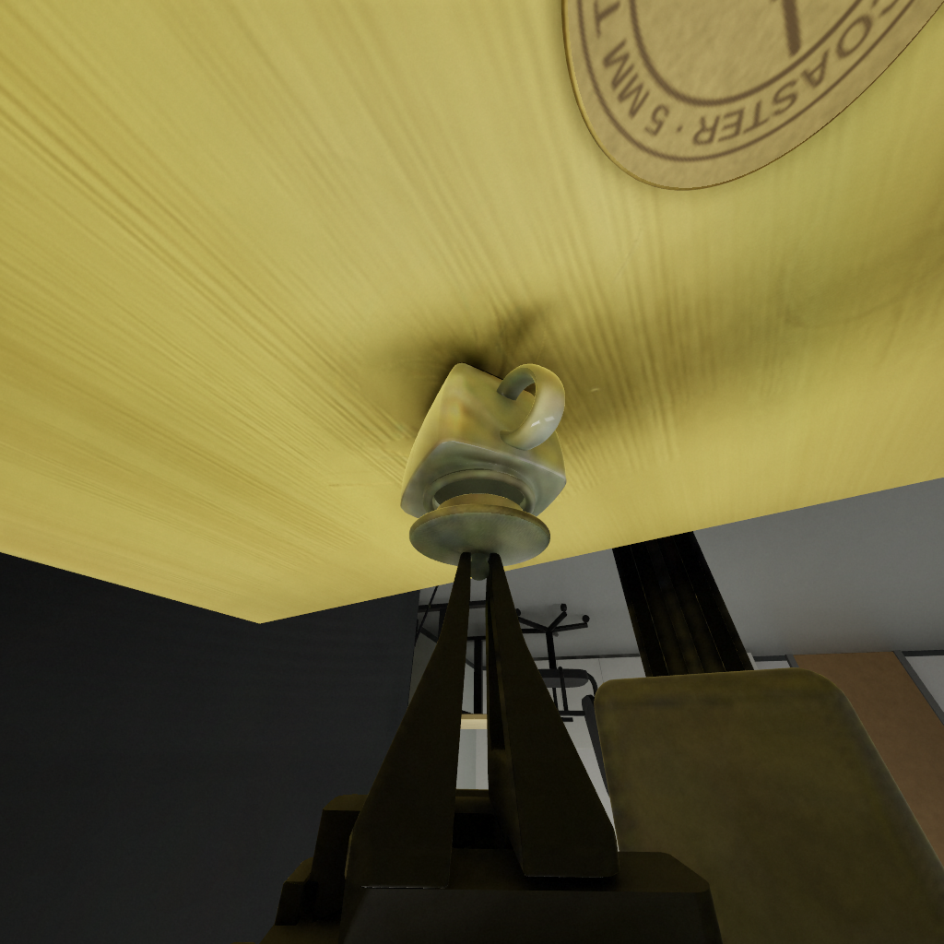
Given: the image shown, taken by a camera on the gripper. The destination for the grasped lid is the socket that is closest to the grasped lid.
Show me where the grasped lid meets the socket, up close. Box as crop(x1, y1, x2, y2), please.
crop(370, 430, 550, 610)
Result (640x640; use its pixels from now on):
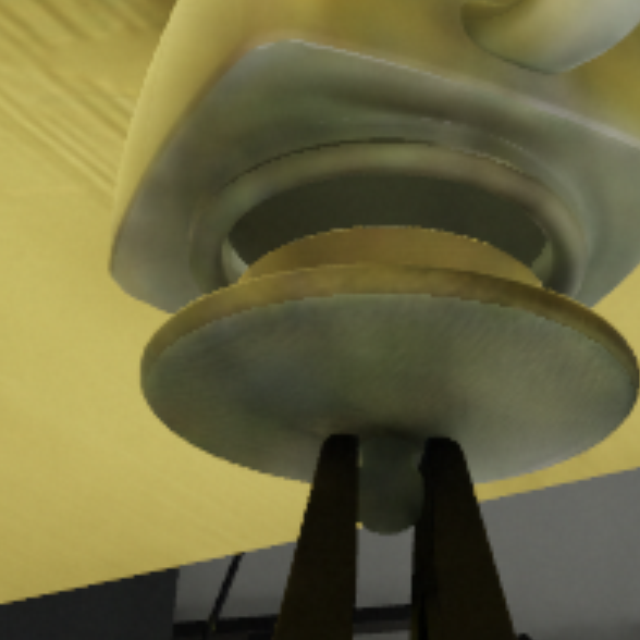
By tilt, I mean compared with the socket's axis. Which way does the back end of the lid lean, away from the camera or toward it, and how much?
Away from the camera, 4 degrees.
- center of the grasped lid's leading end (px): (389, 304)
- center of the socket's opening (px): (385, 279)
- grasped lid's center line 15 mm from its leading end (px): (388, 425)
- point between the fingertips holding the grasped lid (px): (388, 451)
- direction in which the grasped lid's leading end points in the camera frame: [0.02, -0.82, 0.57]
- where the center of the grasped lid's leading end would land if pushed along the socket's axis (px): (389, 271)
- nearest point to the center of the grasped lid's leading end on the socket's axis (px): (385, 311)
